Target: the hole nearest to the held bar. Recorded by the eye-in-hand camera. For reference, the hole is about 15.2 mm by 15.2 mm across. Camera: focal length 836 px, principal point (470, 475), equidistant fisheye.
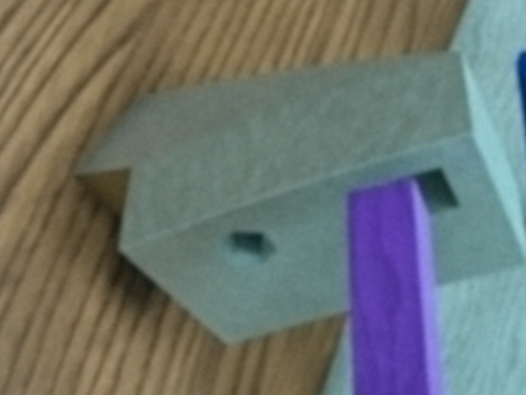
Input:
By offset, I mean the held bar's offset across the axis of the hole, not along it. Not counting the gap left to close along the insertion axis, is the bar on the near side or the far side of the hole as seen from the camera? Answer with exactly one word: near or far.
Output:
near

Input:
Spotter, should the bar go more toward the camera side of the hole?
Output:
No

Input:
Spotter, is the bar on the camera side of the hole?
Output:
Yes

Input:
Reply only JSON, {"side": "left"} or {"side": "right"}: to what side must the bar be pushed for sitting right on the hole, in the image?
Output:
{"side": "right"}

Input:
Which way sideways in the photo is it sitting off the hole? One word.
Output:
left

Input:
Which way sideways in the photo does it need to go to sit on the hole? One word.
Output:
right

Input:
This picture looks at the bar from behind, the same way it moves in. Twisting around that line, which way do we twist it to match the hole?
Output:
Counterclockwise.
